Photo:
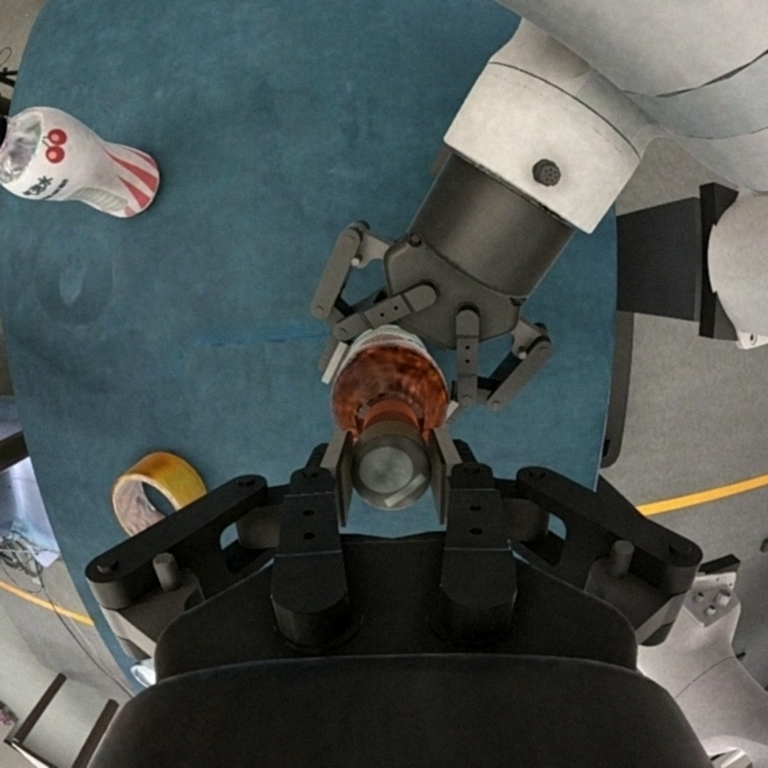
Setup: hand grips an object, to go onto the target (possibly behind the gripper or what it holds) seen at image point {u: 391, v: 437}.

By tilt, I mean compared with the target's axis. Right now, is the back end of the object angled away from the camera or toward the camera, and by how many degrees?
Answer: Toward the camera, 5.3 degrees
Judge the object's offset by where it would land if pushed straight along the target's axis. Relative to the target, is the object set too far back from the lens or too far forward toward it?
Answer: Too far back from the lens, 2.5 mm.
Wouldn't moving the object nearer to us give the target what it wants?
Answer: Yes
